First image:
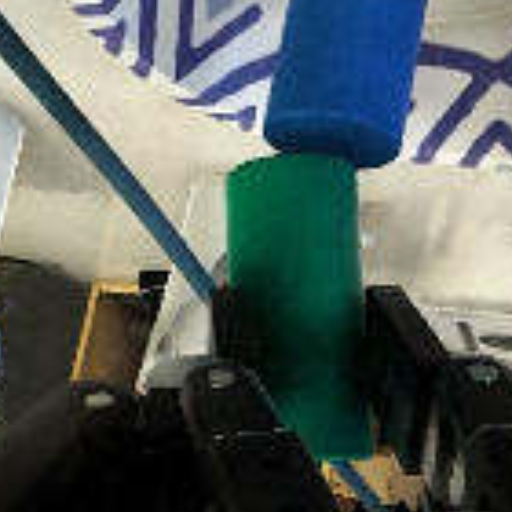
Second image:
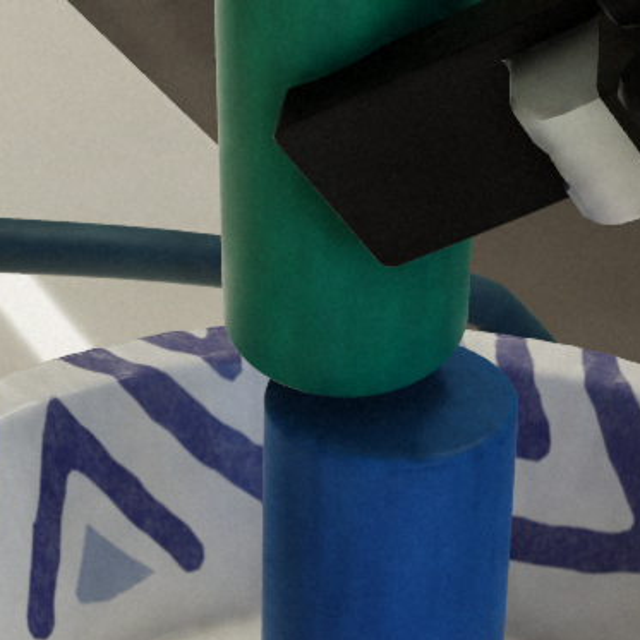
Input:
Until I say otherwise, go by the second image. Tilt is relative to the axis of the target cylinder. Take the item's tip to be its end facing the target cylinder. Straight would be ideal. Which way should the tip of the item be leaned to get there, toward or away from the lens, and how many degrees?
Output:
Toward the lens, 14°

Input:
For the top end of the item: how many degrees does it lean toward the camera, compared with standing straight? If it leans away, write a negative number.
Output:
+14°

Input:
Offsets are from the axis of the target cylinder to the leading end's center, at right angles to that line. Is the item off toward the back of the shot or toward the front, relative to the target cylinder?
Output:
Toward the back

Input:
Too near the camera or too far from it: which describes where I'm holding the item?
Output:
Too far from it.

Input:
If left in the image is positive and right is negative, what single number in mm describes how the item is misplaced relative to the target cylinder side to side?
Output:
+5.5 mm

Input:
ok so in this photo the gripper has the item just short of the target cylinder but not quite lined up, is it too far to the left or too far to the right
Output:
too far to the left
